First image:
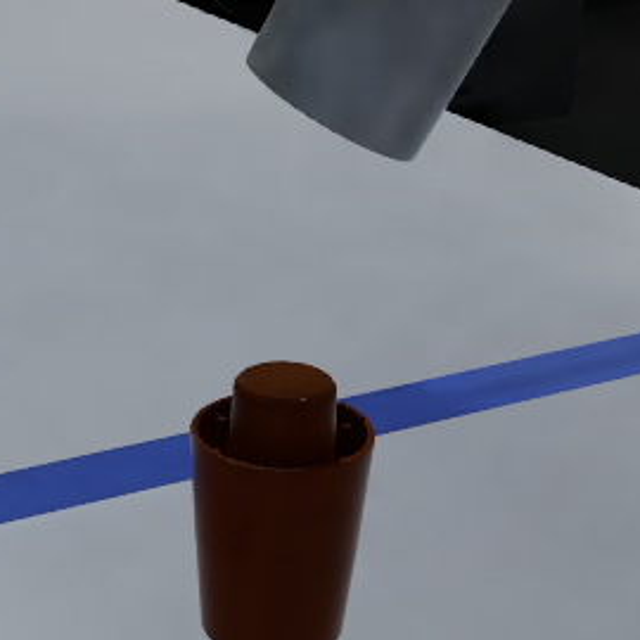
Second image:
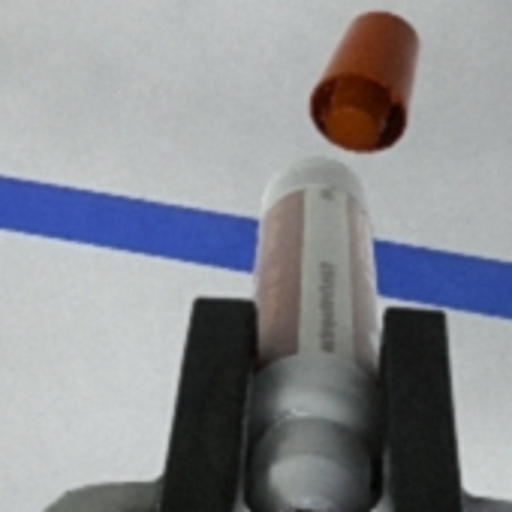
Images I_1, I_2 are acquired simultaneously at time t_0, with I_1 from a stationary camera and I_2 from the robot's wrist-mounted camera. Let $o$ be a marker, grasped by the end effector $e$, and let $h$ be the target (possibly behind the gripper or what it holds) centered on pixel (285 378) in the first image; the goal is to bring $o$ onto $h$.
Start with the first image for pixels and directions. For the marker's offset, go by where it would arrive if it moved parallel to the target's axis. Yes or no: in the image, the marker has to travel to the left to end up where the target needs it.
Yes
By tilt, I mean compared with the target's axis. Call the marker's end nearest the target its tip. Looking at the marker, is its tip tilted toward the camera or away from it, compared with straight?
toward
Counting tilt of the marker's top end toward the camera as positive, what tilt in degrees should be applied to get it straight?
4°
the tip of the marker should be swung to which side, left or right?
right
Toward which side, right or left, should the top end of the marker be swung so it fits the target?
left
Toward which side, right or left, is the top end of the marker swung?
right
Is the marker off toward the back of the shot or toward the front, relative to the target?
Toward the back
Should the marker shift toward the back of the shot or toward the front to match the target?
Toward the front
